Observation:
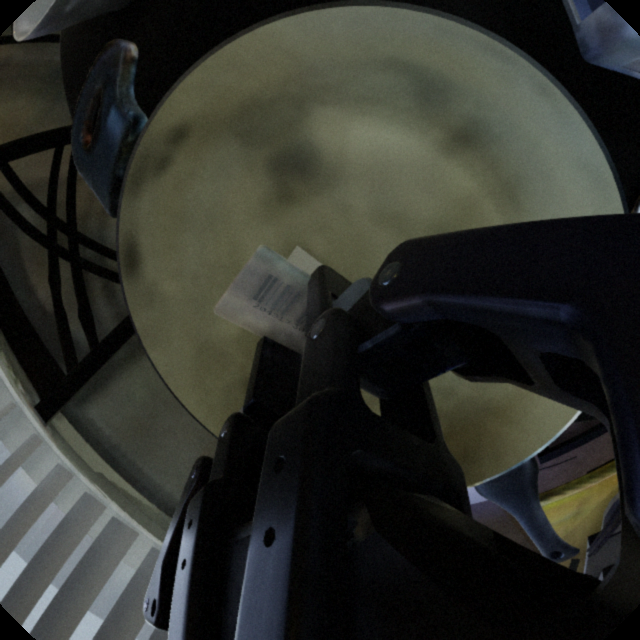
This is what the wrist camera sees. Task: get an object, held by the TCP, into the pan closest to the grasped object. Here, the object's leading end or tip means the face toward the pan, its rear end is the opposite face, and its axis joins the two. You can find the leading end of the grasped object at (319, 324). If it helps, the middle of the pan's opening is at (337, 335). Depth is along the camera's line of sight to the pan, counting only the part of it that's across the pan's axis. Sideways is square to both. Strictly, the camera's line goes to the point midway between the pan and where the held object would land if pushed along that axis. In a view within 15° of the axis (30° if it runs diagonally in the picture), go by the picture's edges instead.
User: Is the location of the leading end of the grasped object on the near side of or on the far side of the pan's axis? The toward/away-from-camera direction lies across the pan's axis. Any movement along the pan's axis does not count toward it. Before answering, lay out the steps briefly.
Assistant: Leading end at (319, 324), pan at (337, 335)
Gap along the axis ≈ 14.1 mm
Pushed straight in, it lands at (329, 308)
Its miss has a component of 20.7 px to the near side
Scale that way ≈ 2.05 px/mm
Offset = 20.7 / 2.05 = 10.1 mm
Answer: near side
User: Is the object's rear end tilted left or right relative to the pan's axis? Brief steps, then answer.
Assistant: Leading end at (319, 324)
10 mm back along its center line: (322, 342)
If it were straight, that would be at (311, 338)
The difference has a component of 11.8 px right
At about 2.94 px/mm, that's 11.8 / 2.94 = 4.0 mm
Its rear end leans asin(4.0 / 10) = 24° that way, so its leading end points left
Answer: right
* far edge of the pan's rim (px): (264, 467)
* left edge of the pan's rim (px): (119, 222)
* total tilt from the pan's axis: 24°
